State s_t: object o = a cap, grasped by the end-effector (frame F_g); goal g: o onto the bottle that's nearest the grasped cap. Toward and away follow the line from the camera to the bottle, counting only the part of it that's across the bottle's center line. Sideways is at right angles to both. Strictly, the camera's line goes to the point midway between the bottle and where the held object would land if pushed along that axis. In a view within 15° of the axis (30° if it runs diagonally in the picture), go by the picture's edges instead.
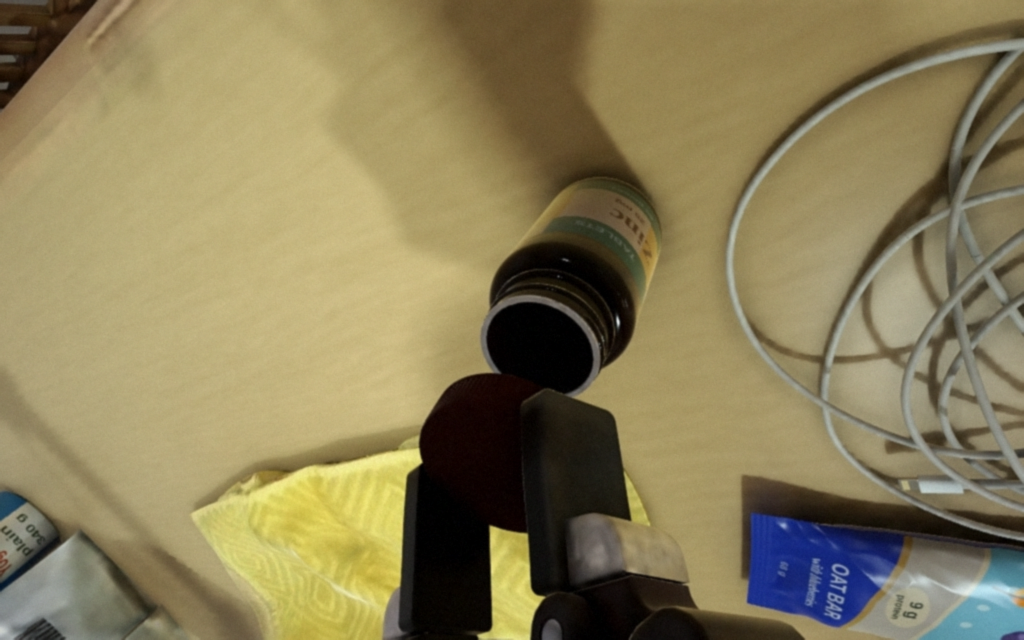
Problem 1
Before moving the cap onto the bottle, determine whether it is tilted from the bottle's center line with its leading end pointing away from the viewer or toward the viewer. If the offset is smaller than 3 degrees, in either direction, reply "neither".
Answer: neither

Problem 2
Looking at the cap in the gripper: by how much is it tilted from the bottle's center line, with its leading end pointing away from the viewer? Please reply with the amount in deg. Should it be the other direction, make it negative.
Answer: -0.9

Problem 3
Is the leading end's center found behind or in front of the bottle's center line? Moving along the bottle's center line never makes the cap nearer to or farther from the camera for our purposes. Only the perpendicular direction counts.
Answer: Behind

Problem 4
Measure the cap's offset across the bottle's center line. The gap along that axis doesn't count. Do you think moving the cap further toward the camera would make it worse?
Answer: No

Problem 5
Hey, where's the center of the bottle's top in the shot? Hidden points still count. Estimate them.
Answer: [537, 351]

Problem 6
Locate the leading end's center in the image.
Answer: [512, 441]

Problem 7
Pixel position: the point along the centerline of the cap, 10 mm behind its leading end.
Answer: [497, 471]

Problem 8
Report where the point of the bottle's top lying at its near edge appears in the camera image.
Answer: [561, 304]

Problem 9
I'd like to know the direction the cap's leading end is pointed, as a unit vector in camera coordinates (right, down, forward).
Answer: [0.35, -0.52, 0.78]

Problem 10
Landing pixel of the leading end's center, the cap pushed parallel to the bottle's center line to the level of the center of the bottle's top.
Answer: [548, 370]
